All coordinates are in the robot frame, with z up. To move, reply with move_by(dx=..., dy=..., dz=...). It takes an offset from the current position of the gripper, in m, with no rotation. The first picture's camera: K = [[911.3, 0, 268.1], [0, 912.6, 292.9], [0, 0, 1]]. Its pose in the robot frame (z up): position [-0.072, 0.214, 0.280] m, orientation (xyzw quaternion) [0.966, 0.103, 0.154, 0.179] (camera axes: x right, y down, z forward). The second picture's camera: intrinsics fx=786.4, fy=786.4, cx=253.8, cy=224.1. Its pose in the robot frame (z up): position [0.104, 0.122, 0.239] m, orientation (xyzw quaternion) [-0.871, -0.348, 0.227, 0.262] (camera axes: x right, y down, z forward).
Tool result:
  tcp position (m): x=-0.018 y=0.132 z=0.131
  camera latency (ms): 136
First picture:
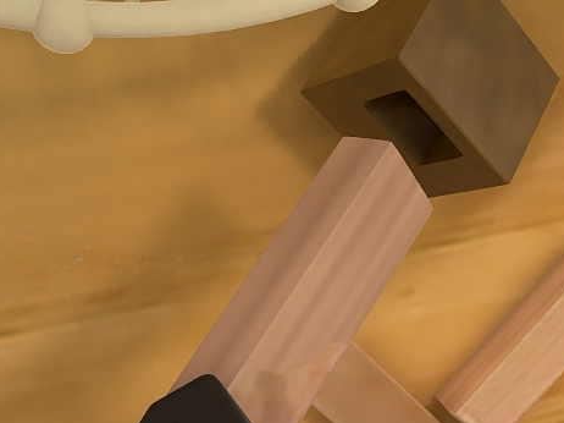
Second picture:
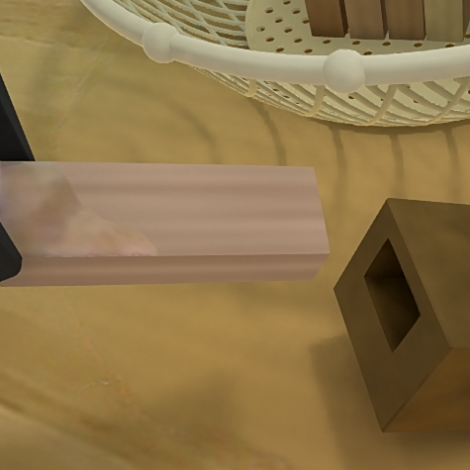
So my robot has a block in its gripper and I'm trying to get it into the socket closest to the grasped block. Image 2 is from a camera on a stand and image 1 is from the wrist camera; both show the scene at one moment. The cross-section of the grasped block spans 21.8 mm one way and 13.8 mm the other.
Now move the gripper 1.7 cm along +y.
move_by(dx=0.000, dy=0.017, dz=0.000)
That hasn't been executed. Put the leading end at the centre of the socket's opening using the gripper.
move_by(dx=0.014, dy=0.007, dz=-0.023)
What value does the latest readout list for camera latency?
136 ms
